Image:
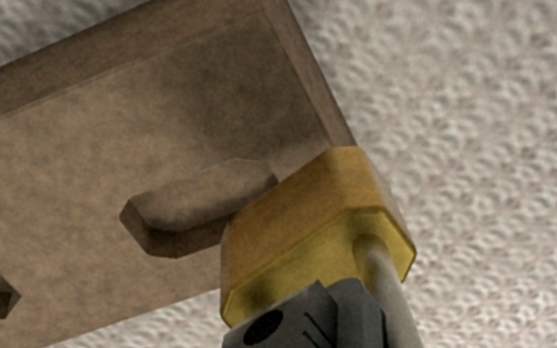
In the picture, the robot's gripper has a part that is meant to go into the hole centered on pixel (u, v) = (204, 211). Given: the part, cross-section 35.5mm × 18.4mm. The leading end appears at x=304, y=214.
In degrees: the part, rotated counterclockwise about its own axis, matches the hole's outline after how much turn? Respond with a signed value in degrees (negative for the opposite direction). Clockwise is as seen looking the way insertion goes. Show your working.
Across its leading end, its midline runs from x=236, y=261 to x=375, y=165
Matched to the hole, that would run from x=227, y=249 to x=383, y=179
So it's rolled about 11° counterclockwise
Answer: -11
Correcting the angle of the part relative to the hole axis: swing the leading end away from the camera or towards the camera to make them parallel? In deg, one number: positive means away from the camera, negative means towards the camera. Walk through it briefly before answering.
If it were straight, the part would be seen about 41° from end-on
It's seen about 24° from end-on
Its tail end leans 41 - 24 = 17° towards the camera, so its leading end points away from the camera
Answer: -17
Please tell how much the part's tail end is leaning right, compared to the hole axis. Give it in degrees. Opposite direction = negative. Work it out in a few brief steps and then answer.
Leading end at x=304, y=214
20 mm back along its center line: x=312, y=257
If it were straight, that would be at x=307, y=283
The difference has a component of 3.2 px right
At about 5.28 px/mm, that's 3.2 / 5.28 = 0.6 mm
Its tail end leans asin(0.6 / 20) = 2° that way, so its leading end points left
Answer: 2
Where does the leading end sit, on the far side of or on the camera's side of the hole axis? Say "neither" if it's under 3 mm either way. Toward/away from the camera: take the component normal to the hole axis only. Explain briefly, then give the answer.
Leading end at x=304, y=214, hole at x=204, y=211
Gap along the axis ≈ 19.8 mm
Pushed straight in, it lands at x=301, y=156
Its miss has a component of 57.6 px towards the camera
Scale that way ≈ 3.45 px/mm
Offset = 57.6 / 3.45 = 16.7 mm
Answer: camera's side
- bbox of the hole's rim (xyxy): [119, 159, 289, 257]
